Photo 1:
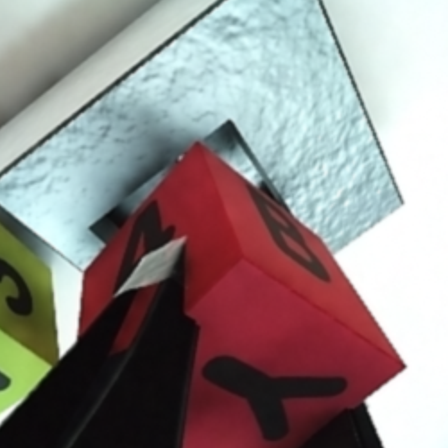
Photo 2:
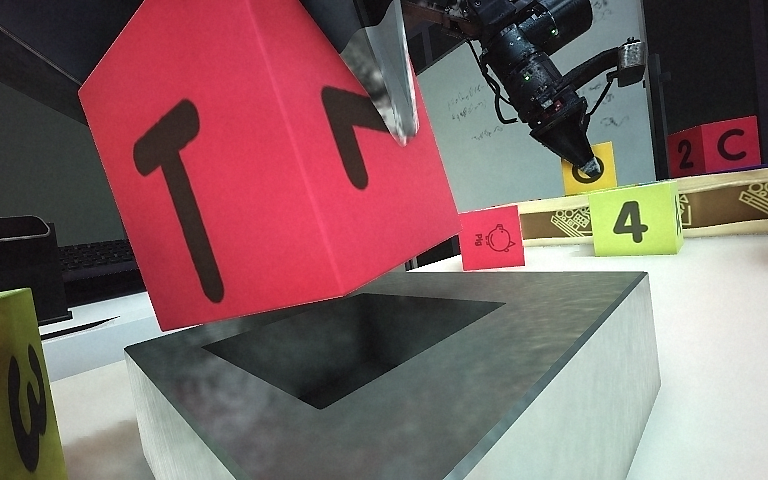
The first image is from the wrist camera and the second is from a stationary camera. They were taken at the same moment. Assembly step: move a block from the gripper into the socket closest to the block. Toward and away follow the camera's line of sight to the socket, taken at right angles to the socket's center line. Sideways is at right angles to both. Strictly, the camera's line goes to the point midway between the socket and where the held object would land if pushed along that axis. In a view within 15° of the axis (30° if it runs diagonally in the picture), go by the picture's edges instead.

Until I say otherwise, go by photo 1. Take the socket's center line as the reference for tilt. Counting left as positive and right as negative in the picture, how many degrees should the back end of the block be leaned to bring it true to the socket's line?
-6.9°
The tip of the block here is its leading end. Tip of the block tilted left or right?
Right
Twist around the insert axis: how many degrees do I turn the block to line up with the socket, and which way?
14.7°, clockwise
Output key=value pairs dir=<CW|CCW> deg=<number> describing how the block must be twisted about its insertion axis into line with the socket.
dir=CW deg=14.7
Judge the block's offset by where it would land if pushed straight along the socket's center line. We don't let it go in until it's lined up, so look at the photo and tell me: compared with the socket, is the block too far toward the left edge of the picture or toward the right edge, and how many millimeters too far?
Toward the left edge, 3.5 mm
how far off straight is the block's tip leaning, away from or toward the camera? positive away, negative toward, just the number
+5.6°
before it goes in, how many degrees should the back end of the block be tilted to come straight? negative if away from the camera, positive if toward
-5.6°
